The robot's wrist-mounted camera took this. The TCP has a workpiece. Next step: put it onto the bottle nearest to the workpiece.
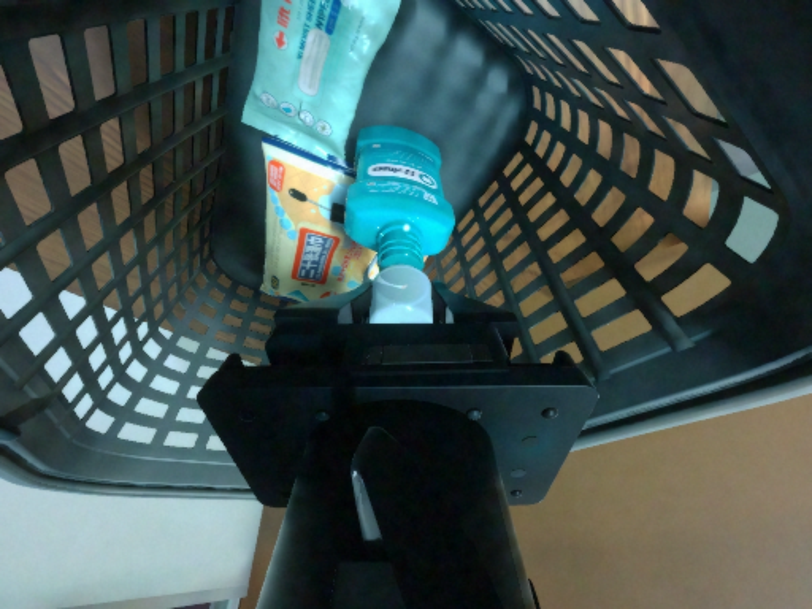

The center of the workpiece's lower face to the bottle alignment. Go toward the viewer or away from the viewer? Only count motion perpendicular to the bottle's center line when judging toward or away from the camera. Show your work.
Leading end at [401, 284], bottle at [400, 271]
Gap along the axis ≈ 7.6 mm
Pushed straight on, it lands at [400, 274]
Its miss has a component of 3.0 px away from the viewer
Scale that way ≈ 1.19 px/mm
Offset = 3.0 / 1.19 = 2.5 mm
Final answer: Toward

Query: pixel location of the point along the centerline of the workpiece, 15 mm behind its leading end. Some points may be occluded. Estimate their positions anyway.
[401, 303]

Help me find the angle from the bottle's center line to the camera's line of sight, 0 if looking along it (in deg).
45

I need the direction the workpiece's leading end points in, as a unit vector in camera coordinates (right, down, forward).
[-0.01, -0.75, 0.66]

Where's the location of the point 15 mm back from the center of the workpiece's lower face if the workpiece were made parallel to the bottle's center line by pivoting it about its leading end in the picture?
[401, 303]

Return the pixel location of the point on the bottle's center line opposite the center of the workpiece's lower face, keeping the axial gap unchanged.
[400, 281]

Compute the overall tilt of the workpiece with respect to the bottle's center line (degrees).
3
